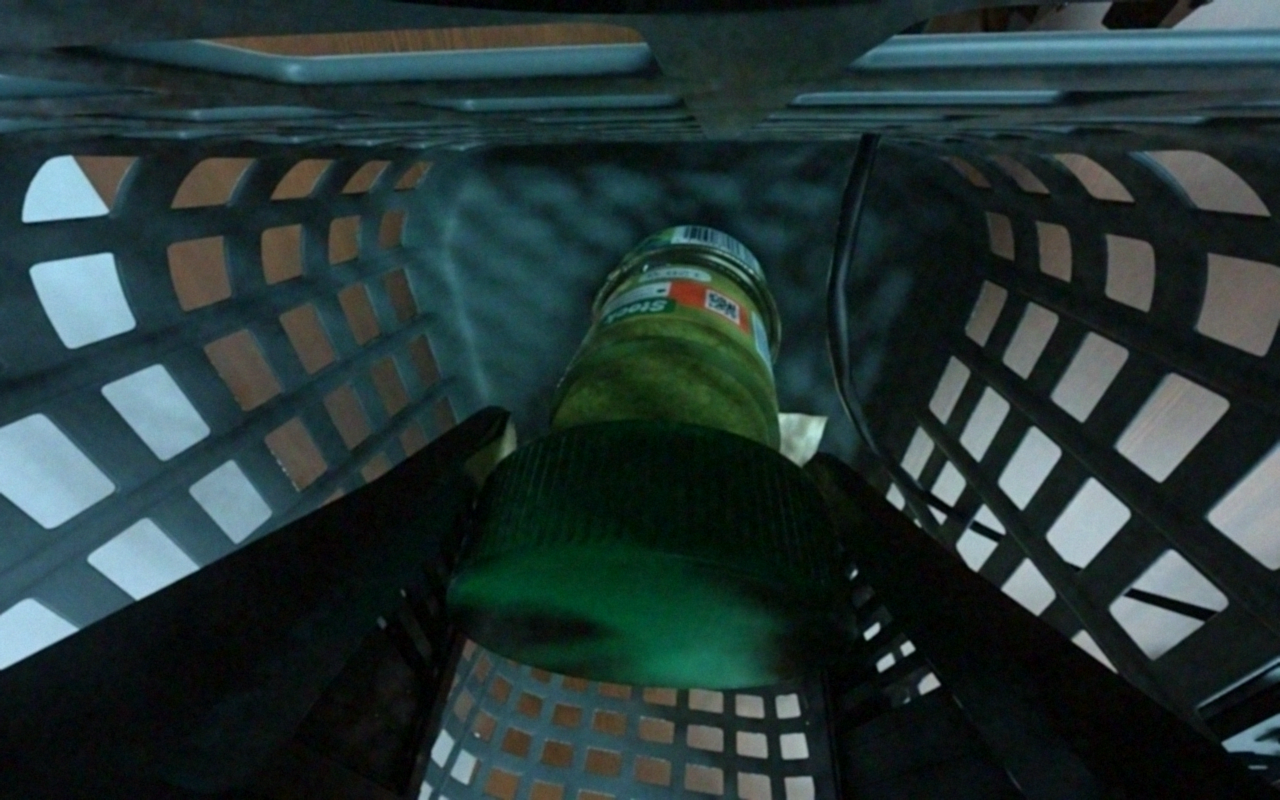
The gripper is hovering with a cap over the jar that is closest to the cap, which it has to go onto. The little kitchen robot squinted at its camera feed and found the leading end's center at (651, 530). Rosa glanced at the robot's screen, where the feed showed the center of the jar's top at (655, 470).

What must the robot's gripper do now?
Tilt the cap's tail end 6 degrees to the left and 10 degrees toward the viewer, pivoting on its leading end. Shift the cap 1.4 mm to the left and 9.6 mm away from the viewer. Then guide it straight on.
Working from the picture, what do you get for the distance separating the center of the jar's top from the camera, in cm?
11.2 cm
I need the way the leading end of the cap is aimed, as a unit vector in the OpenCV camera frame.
[0.07, -0.71, 0.70]
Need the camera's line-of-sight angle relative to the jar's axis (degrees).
45 degrees
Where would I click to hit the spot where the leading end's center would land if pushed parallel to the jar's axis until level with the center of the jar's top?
(665, 444)
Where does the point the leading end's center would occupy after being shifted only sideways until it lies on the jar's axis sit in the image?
(639, 557)
